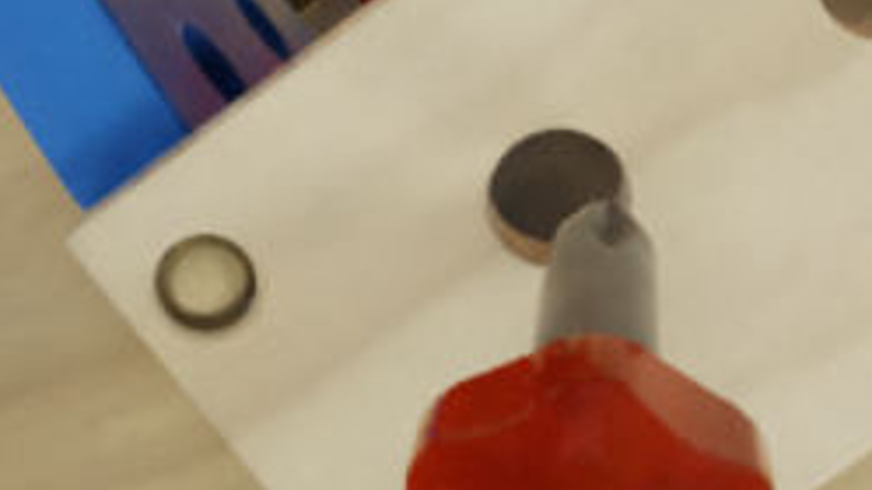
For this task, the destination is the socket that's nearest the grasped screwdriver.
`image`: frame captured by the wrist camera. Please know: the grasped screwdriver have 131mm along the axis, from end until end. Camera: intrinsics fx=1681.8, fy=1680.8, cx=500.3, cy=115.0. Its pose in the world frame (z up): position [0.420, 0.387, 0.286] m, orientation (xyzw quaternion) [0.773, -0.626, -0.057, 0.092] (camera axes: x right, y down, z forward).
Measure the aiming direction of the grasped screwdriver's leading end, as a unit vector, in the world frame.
[0.11, -0.08, -0.99]
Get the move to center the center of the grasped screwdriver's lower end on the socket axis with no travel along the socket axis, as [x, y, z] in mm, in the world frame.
[-1.2, 3.6, 0.0]
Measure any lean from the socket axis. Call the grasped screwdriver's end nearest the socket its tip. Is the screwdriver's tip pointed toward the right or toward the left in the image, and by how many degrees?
Toward the right, 7°
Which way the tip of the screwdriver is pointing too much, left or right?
It points too much to the right.
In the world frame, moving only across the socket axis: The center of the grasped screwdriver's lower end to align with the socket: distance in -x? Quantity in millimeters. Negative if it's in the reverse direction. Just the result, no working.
1.2
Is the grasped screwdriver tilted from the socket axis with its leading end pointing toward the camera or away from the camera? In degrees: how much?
toward, 3°
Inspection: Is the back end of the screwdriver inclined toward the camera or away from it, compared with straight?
The back end is inclined 3° away from the camera.
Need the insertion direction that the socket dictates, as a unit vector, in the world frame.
[0.00, 0.00, -1.00]
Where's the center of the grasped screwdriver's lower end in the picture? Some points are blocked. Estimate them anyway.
(603, 218)
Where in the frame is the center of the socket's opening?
(559, 199)
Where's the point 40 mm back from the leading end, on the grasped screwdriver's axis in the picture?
(592, 411)
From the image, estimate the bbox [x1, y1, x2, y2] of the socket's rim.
[488, 129, 630, 267]
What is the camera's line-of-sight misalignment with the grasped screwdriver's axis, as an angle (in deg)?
21°
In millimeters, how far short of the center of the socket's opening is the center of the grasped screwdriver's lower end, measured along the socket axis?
8.9 mm
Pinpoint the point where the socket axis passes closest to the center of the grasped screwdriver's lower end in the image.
(565, 223)
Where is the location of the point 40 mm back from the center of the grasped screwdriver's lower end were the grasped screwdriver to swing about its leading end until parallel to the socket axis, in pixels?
(650, 366)
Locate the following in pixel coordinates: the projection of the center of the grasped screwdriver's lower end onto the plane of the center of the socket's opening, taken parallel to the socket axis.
(596, 195)
